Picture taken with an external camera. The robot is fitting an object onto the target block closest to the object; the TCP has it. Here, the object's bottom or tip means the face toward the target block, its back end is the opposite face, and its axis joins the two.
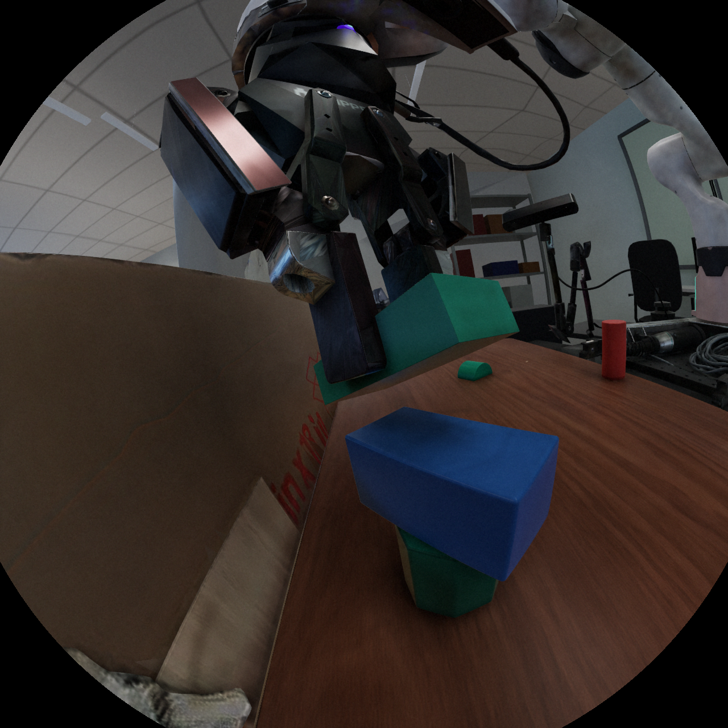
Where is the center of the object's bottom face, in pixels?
[409, 374]
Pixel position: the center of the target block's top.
[443, 438]
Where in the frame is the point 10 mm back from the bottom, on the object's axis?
[398, 342]
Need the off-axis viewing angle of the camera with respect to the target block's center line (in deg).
61°
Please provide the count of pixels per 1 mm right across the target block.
3.5
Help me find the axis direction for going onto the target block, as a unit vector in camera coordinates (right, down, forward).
[0.18, 0.96, 0.20]
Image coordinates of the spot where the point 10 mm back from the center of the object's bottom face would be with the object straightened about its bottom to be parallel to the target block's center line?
[404, 340]
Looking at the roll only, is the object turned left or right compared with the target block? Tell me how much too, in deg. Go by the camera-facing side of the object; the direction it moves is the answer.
0°
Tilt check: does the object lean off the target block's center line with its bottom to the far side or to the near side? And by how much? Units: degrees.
near side, 19°
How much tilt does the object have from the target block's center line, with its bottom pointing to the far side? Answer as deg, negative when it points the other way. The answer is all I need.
-19
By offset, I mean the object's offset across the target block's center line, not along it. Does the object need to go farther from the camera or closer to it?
Closer to the camera, by 8 mm.
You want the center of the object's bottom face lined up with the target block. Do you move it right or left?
right
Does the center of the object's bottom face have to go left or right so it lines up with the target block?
right
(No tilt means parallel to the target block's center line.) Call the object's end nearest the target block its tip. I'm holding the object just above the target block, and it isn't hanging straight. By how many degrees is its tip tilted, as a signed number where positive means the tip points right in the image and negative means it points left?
11°
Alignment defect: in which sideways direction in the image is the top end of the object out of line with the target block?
Left
